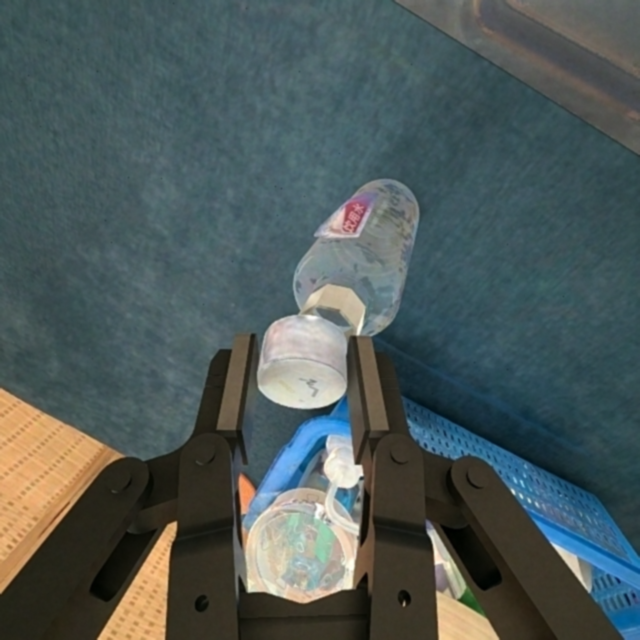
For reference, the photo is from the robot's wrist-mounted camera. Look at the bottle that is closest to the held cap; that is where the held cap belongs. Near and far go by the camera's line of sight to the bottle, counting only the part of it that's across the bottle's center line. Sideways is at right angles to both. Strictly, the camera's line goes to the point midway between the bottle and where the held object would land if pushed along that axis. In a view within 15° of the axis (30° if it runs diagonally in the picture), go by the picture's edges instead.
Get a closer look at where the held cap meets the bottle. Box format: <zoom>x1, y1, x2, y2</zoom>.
<zoom>230, 250, 370, 390</zoom>
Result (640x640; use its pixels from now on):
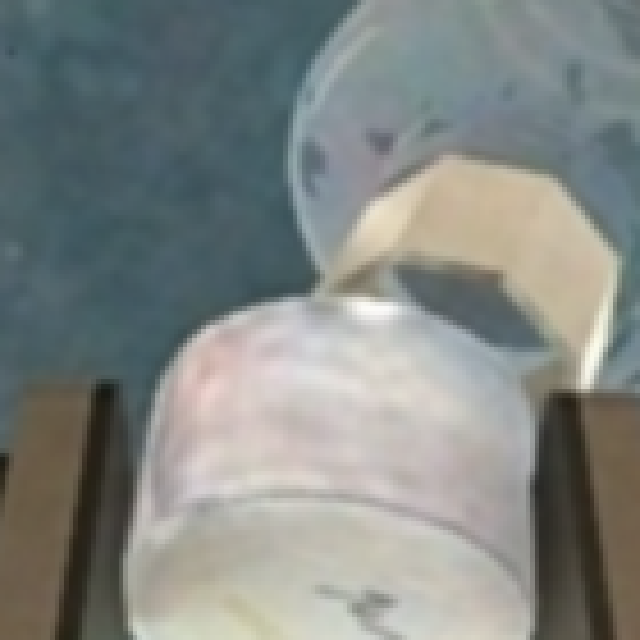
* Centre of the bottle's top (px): (436, 376)
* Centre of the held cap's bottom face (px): (346, 417)
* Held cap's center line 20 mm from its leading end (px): (327, 611)
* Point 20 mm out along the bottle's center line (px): (370, 512)
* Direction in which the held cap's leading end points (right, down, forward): [0.05, -0.73, 0.68]
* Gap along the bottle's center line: 0.0098 m
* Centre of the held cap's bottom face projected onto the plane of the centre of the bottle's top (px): (380, 355)

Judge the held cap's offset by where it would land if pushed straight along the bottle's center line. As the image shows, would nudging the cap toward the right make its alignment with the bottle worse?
No

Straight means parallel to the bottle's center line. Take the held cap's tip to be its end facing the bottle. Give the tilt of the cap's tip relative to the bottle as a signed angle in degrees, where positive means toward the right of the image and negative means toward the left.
-17°

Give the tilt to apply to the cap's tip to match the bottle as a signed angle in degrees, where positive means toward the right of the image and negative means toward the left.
+17°

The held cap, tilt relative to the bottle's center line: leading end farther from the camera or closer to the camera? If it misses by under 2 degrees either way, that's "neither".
Closer

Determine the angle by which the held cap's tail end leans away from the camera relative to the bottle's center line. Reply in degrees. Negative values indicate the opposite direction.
7
